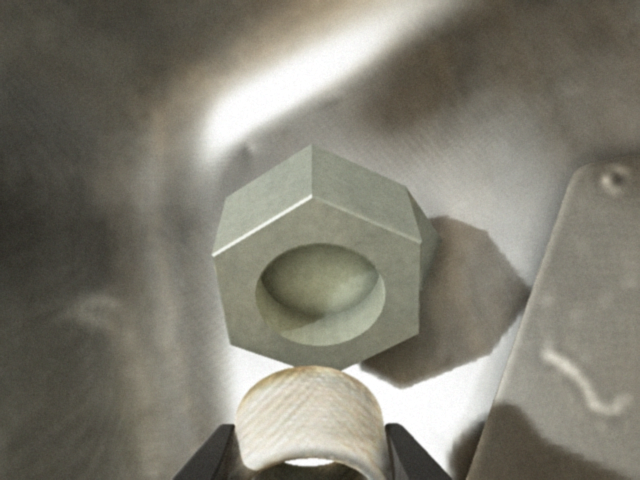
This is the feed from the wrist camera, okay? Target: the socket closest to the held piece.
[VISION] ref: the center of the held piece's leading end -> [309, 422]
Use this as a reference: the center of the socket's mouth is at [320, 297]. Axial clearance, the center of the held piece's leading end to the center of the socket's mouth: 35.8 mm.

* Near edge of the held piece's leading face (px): [308, 363]
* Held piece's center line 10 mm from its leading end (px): [309, 462]
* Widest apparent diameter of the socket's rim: 130 px
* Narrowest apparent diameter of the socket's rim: 102 px
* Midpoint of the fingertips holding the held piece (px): [310, 448]
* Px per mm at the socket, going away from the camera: 3.2
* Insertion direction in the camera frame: [-0.01, -0.54, 0.84]
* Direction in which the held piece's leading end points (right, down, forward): [-0.02, -0.46, 0.89]
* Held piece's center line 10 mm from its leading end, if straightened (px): [309, 465]
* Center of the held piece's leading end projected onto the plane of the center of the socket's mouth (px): [309, 307]
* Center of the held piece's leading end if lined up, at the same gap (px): [323, 411]
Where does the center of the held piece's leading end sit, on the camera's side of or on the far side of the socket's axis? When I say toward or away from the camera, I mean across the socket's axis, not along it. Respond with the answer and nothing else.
Far side
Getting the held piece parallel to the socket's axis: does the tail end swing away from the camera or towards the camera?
Away
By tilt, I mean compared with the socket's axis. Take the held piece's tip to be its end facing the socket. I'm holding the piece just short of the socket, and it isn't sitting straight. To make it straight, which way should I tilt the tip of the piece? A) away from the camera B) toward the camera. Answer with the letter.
B
